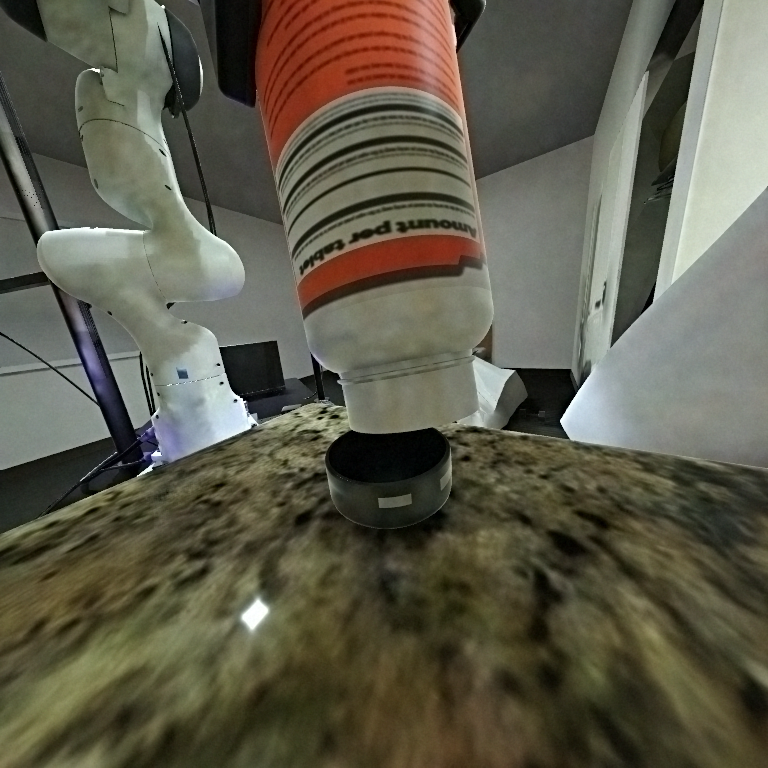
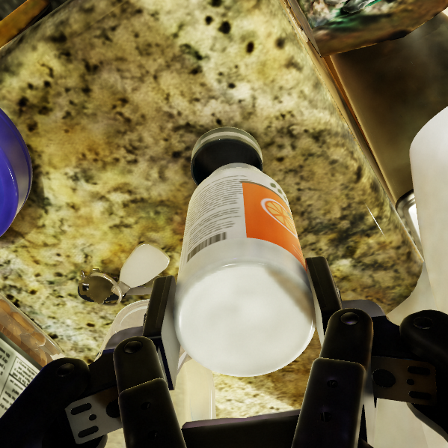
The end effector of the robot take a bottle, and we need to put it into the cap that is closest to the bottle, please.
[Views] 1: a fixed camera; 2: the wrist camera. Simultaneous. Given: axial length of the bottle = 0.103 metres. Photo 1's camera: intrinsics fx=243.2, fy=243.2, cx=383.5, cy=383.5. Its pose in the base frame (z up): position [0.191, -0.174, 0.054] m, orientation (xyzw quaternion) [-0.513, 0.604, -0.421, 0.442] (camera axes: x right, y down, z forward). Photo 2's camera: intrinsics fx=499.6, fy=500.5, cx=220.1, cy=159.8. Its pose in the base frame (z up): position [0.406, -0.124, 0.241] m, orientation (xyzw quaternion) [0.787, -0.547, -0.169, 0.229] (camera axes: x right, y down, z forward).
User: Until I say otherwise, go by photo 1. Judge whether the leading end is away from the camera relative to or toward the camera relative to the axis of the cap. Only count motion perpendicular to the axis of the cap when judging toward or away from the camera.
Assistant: toward

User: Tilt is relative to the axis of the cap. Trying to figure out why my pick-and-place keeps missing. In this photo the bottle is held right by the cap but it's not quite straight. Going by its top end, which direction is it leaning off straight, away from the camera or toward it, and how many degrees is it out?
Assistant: Away from the camera, 11°
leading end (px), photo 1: [412, 413]
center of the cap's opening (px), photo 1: [386, 445]
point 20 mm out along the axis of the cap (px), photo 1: [380, 386]
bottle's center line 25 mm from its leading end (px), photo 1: [397, 328]
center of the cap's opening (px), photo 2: [226, 170]
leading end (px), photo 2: [237, 194]
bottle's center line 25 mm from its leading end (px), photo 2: [238, 216]
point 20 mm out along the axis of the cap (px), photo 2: [226, 191]
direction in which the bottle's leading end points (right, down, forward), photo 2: [0.01, -0.36, 0.93]
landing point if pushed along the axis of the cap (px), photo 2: [237, 181]
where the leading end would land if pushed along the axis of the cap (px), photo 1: [415, 450]
